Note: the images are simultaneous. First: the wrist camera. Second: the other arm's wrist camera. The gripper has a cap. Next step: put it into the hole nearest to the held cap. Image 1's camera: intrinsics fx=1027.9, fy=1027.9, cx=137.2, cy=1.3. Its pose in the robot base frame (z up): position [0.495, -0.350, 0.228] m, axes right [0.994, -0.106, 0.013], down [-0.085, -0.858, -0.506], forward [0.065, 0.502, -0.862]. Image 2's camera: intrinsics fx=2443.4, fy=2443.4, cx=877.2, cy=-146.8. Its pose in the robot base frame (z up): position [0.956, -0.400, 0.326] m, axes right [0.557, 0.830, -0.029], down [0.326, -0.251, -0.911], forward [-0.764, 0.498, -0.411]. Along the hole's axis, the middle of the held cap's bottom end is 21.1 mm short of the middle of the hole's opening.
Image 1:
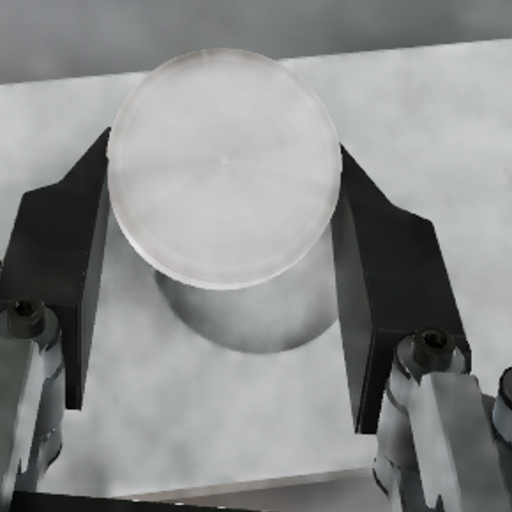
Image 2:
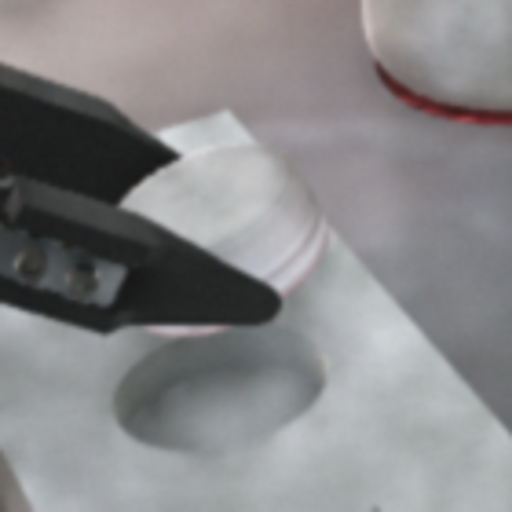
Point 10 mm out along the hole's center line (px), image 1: [259, 229]
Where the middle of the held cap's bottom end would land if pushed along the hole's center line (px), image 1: [211, 210]
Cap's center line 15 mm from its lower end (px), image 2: [204, 212]

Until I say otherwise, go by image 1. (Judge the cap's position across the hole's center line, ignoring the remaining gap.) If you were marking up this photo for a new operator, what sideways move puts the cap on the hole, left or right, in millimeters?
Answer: Right, 10.4 mm
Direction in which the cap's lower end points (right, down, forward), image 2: [0.25, 0.85, 0.46]
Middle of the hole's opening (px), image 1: [254, 244]
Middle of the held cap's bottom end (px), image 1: [219, 174]

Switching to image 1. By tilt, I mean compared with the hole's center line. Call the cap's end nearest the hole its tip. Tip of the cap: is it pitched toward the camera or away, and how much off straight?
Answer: Away, 13°

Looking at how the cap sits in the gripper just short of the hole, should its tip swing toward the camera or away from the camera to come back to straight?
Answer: Its tip should swing 13° toward the camera.

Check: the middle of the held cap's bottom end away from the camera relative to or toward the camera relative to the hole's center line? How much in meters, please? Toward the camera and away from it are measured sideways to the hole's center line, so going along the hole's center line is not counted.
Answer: Away, 0.0041 m

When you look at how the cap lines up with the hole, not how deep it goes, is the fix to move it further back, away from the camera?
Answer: No
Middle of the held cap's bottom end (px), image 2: [231, 269]
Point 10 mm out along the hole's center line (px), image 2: [214, 345]
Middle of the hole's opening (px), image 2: [221, 385]
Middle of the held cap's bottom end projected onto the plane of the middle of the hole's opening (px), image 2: [245, 353]

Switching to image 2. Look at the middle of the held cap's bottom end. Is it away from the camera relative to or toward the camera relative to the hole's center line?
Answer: Away

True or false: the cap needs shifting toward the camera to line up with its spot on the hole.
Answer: True

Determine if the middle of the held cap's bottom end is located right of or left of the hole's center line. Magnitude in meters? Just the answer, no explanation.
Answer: Right, 0.0058 m

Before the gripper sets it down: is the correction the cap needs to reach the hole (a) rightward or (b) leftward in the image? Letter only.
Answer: b
